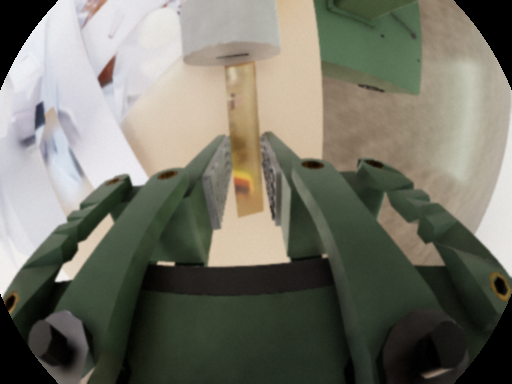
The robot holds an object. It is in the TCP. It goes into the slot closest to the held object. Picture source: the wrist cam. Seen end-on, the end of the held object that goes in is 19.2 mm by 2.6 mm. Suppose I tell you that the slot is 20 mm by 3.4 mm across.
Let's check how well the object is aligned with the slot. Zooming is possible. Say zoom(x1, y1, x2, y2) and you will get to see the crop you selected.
zoom(170, 30, 330, 190)
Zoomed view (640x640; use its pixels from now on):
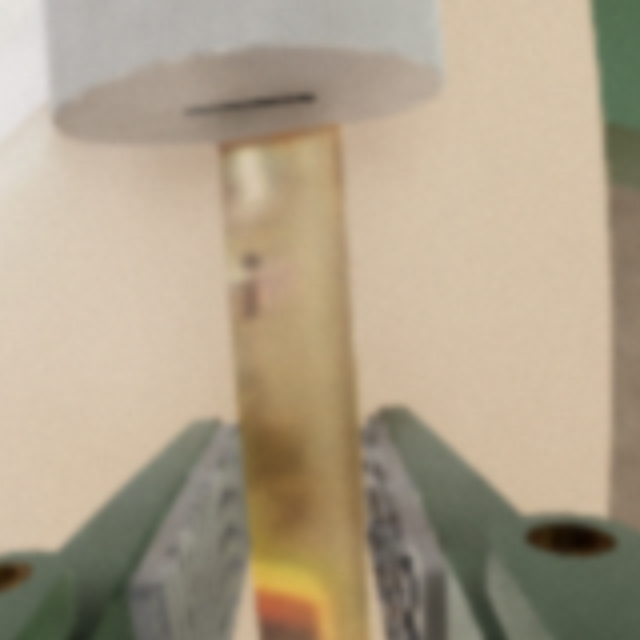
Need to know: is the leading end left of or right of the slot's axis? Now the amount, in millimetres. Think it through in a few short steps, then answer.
Leading end at [279, 130], slot at [249, 104]
Gap along the axis ≈ 5.4 mm
Pushed straight in, it lands at [276, 98]
Its miss has a component of 28.0 px right
Scale that way ≈ 6.64 px/mm
Offset = 28.0 / 6.64 = 4.2 mm
Answer: 4.2 mm right
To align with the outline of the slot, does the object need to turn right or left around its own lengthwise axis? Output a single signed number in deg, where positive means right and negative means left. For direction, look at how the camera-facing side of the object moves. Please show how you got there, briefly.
Across its leading end, its midline runs from [220, 138] to [341, 124]
Matched to the slot, that would run from [217, 136] to [342, 126]
So it's rolled about 14° left
Answer: +14
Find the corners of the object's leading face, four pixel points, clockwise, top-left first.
[217, 137], [339, 122], [342, 125], [223, 139]
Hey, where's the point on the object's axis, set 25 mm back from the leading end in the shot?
[290, 285]
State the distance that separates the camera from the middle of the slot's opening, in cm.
12.6 cm
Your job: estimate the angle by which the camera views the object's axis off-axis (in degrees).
79
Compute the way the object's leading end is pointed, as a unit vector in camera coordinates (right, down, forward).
[-0.06, -0.88, -0.47]
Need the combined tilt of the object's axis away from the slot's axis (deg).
1
